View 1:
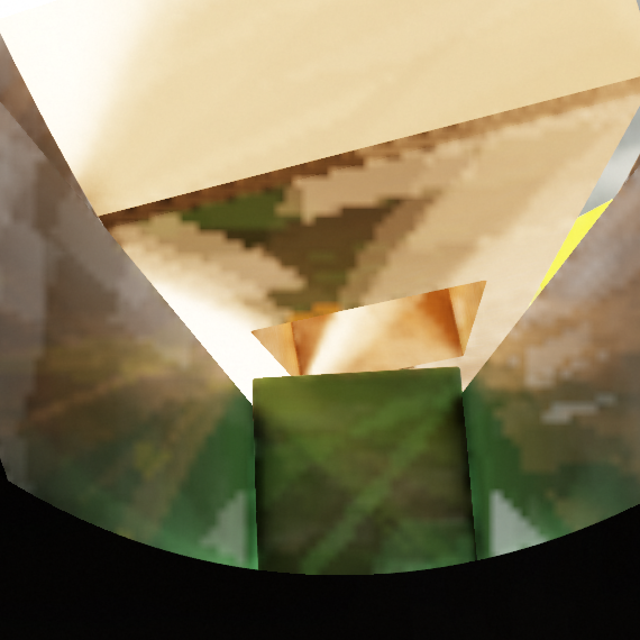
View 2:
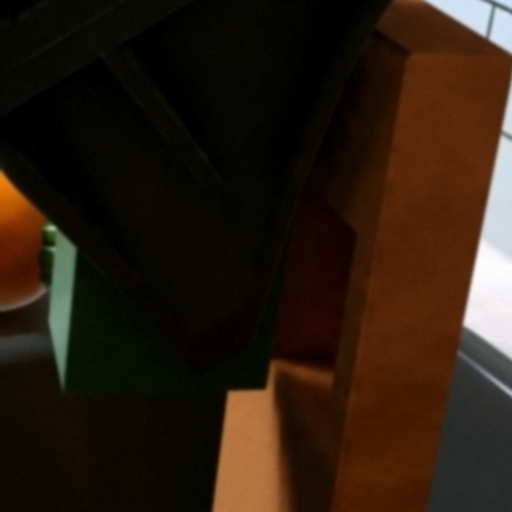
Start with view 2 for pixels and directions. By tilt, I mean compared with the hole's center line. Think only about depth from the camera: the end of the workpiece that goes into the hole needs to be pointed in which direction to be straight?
Away from the camera

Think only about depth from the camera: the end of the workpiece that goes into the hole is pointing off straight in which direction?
Toward the camera

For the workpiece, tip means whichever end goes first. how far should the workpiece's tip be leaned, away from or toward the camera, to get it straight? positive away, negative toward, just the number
+6.4°

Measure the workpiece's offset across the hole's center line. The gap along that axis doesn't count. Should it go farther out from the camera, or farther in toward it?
Farther in toward the camera, 2 mm.

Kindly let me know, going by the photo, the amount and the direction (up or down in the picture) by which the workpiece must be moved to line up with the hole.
Down, 6 mm

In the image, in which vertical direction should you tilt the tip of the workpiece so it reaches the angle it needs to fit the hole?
Up

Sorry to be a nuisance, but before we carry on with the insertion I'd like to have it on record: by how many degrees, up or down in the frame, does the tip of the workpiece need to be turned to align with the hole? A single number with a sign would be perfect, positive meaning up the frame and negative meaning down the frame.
+3.0°
